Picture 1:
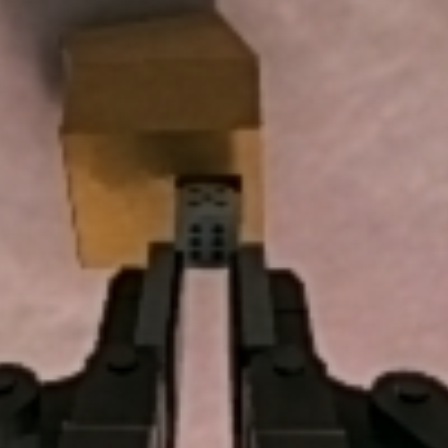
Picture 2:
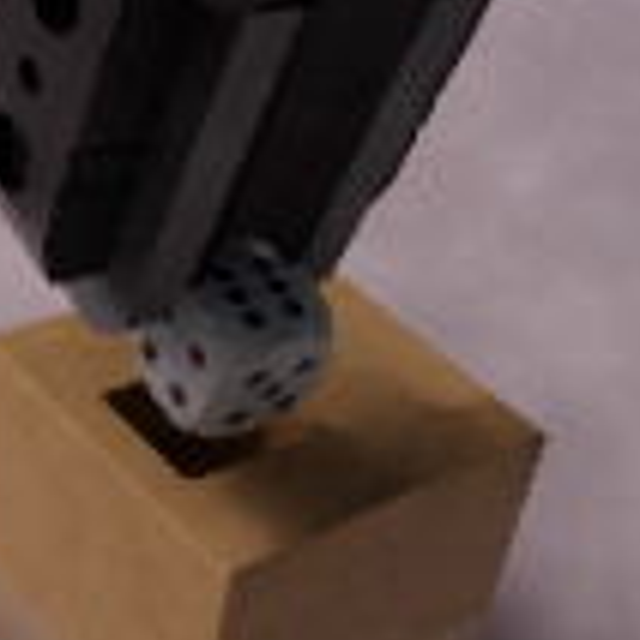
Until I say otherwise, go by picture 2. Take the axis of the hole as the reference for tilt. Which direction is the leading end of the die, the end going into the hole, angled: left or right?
left
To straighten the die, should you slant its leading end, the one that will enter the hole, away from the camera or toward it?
toward
